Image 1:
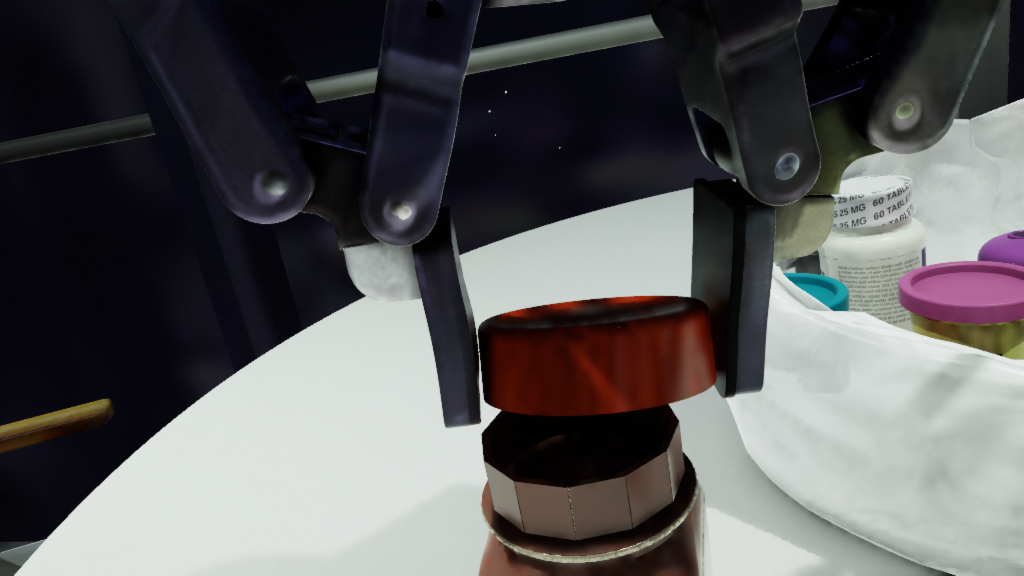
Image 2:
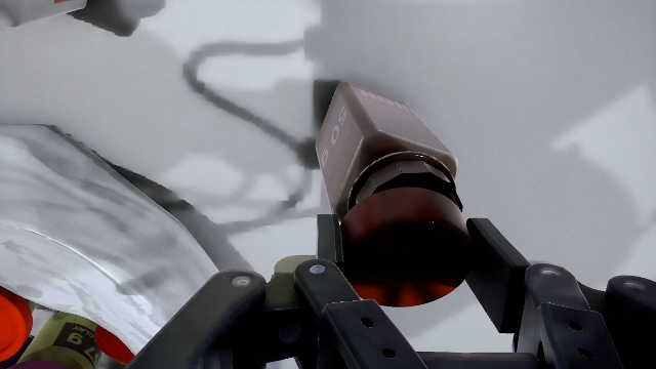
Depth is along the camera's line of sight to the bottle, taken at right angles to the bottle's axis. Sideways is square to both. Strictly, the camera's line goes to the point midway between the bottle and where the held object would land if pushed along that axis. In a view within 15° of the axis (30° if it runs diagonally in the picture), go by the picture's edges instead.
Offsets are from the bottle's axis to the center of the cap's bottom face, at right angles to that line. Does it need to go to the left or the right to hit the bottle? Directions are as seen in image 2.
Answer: right
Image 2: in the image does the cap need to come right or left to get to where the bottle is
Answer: right
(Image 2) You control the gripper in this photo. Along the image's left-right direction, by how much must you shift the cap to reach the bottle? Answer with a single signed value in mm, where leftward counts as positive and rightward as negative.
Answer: -6 mm
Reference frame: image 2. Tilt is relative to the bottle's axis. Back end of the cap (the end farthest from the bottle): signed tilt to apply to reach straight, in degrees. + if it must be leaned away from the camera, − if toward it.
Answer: -9°
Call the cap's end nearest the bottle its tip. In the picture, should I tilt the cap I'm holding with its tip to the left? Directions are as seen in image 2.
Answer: Yes
